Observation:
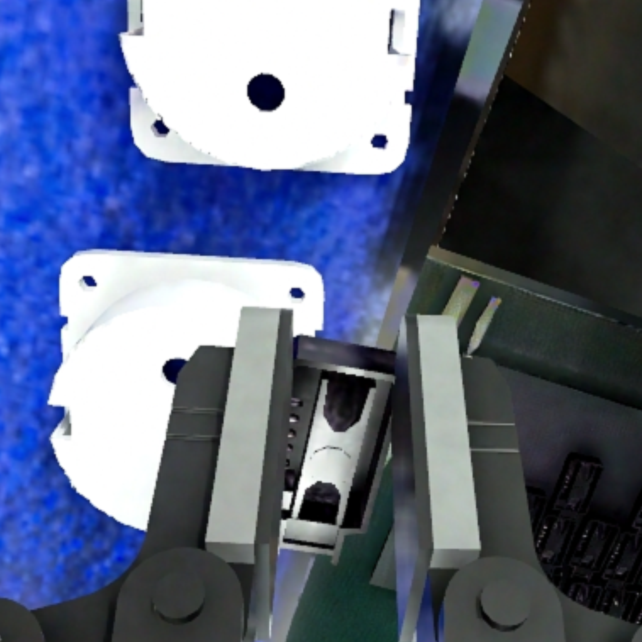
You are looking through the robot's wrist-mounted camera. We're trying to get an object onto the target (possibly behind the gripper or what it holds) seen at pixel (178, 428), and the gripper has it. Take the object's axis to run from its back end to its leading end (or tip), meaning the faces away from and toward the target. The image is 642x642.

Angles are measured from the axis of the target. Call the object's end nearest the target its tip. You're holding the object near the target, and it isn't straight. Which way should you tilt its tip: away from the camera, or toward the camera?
away

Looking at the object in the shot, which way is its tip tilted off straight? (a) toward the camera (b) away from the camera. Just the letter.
a

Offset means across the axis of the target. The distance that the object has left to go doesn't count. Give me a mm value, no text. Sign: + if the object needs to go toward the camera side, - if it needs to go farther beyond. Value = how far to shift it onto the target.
-7.0

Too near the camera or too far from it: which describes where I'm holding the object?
Too near the camera.

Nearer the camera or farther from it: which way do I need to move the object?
Farther from it.

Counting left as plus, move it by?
22.8 mm
